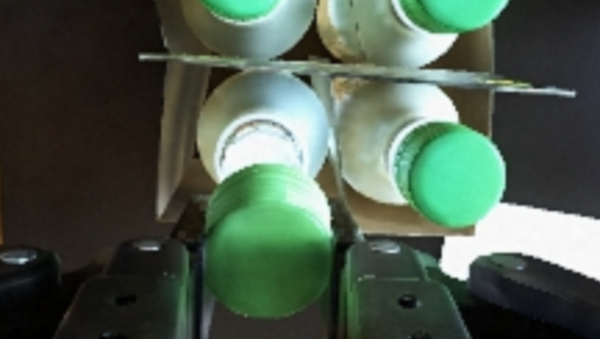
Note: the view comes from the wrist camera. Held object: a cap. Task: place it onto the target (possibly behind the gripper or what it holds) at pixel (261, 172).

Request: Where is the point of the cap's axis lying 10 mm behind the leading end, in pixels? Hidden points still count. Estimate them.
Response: (267, 243)
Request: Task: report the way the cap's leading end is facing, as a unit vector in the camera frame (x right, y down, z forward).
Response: [-0.05, -0.31, 0.95]
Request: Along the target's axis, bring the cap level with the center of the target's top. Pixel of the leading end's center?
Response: (268, 193)
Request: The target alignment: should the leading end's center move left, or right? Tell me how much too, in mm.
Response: 2 mm left
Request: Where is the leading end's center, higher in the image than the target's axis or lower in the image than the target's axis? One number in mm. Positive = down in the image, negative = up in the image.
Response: 5
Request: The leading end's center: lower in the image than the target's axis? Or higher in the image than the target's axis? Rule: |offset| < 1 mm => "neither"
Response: lower
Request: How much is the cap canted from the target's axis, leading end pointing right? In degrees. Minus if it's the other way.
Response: 1
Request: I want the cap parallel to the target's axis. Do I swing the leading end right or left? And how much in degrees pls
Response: 1° left
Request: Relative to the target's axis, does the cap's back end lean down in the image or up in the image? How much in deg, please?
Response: 12° down
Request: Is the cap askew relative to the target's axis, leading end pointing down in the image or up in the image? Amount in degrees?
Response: 12° up
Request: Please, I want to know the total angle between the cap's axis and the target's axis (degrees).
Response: 12
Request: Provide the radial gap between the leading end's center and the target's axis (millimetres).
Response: 6
